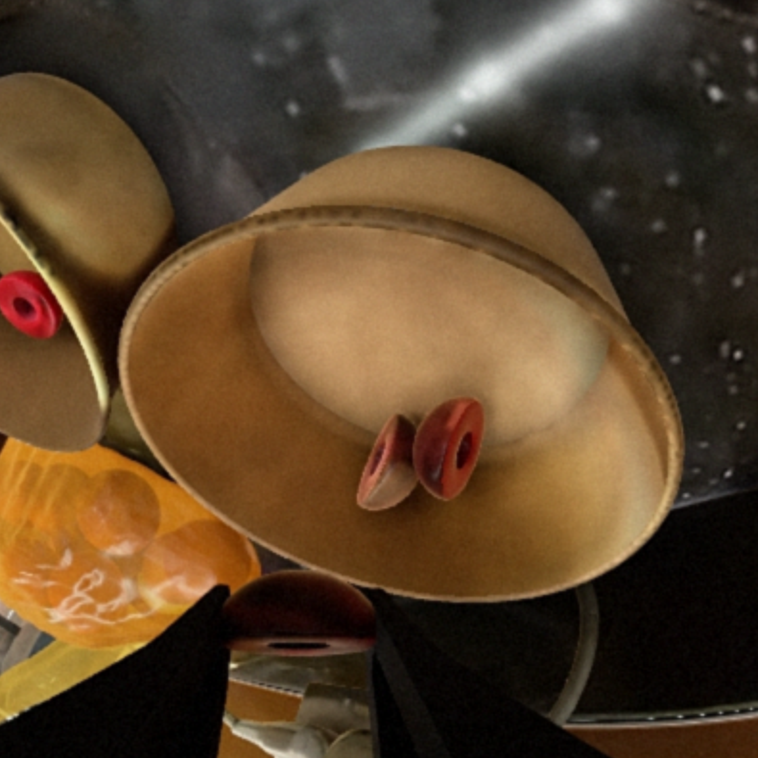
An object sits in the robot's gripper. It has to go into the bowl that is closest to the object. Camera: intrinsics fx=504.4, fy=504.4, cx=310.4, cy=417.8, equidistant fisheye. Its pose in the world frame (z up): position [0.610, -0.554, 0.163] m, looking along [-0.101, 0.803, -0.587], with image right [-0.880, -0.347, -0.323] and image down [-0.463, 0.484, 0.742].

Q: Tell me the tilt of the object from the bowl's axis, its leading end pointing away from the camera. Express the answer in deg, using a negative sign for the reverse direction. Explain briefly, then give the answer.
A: If it were straight, the object would be seen about 71° from end-on
It's seen about 74° from end-on
Its rear end leans 74 - 71 = 3° further from the camera, so its leading end points nearer to the camera
So: -3

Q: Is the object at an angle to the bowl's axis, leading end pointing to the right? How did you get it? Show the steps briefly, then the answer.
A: Leading end at x=298, y=573
10 mm back along its center line: x=298, y=617
If it were straight, that would be at x=283, y=614
The difference has a component of 15.9 px to the right
At about 4.71 px/mm, that's 15.9 / 4.71 = 3.4 mm
Its rear end leans asin(3.4 / 10) = 20° that way, so its leading end points to the left
So: no

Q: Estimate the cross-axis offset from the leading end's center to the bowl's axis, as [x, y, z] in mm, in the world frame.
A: [-9.7, -4.4, 0.0]

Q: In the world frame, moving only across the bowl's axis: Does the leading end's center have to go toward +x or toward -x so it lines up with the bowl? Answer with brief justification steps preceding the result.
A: Move to the right ≈ 10.5 mm, along [-0.96, -0.28, 0.00]
Move further from the camera ≈ -1.5 mm, along [-0.28, 0.96, 0.00]
x: 10.5 × -0.96 + -1.5 × -0.28 = -9.7 mm
So: -x

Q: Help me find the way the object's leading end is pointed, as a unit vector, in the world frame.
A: [0.34, 0.04, -0.94]

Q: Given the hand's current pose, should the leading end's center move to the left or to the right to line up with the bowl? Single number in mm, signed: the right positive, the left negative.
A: 10.5
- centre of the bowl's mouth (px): x=377, y=486
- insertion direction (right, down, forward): [0.32, -0.74, 0.59]
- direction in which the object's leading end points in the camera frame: [-0.01, -0.84, 0.55]
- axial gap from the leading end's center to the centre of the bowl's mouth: 26.7 mm
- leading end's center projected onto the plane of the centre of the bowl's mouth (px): x=335, y=476
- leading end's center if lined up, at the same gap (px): x=345, y=587
